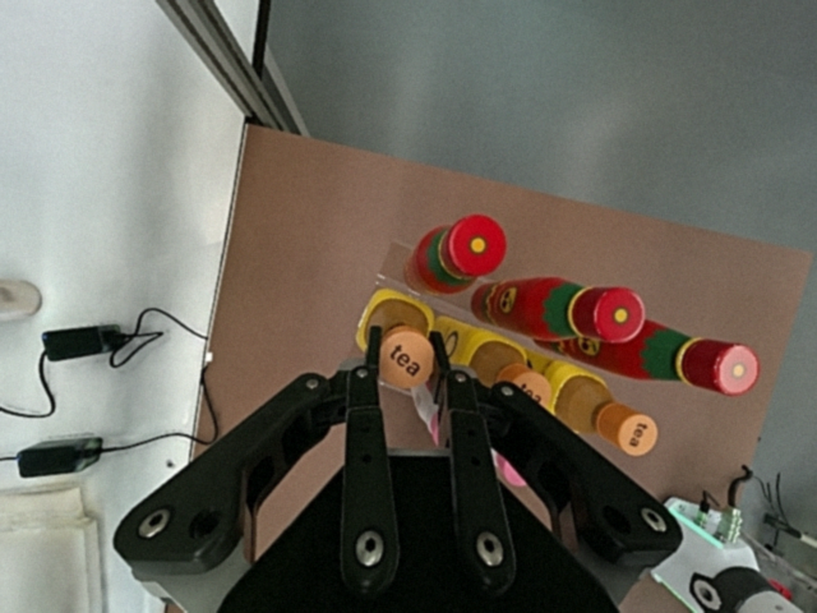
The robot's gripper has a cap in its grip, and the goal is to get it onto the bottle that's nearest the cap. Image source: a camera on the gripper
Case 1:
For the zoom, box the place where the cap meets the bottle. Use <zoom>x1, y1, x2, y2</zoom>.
<zoom>350, 280, 480, 410</zoom>
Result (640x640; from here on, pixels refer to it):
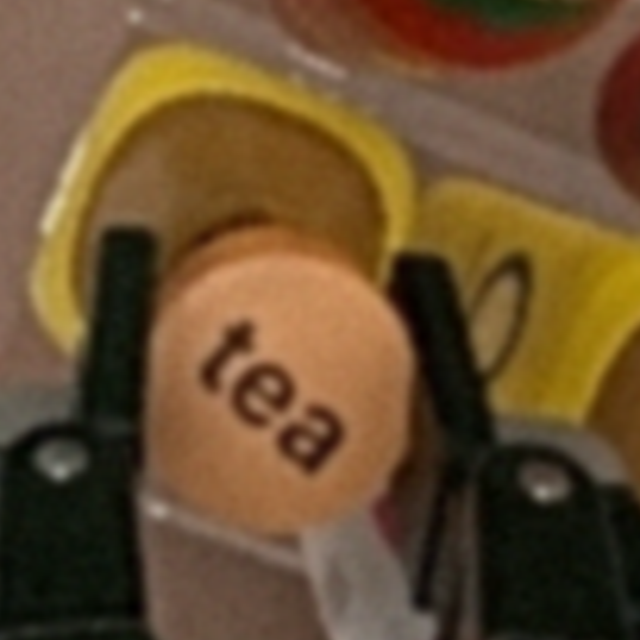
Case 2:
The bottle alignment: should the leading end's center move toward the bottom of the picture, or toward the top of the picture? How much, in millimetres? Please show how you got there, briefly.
Leading end at (266, 351), bottle at (248, 303)
Gap along the axis ≈ 10.3 mm
Pushed straight on, it lands at (259, 333)
Its miss has a component of 30.4 px toward the bottom of the picture
Scale that way ≈ 7.47 px/mm
Offset = 30.4 / 7.47 = 4.1 mm
=> 4.1 mm up
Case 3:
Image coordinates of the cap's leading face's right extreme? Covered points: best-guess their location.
(390, 348)
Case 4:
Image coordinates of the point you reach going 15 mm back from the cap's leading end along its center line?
(275, 381)
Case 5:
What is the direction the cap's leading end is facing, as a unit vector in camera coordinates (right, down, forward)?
[-0.09, -0.04, 1.00]
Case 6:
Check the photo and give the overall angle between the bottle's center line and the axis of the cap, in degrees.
1
